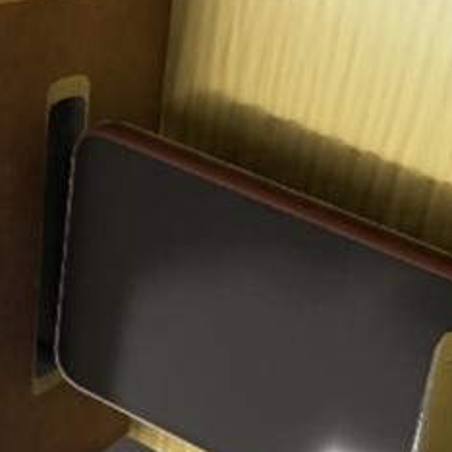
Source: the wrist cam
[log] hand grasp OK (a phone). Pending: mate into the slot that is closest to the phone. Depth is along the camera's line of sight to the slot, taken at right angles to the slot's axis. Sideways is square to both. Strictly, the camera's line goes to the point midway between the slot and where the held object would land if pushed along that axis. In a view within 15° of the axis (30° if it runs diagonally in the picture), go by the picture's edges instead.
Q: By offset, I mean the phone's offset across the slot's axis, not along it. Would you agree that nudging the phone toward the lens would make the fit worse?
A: No

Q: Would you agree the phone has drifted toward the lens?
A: No

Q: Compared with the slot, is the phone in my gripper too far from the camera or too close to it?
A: It's too far from the camera.

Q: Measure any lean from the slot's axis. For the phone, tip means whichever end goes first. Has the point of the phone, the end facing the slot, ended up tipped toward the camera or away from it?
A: Toward the camera

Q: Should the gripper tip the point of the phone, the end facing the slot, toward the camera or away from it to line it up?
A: Away from it

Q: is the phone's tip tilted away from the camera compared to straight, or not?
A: no
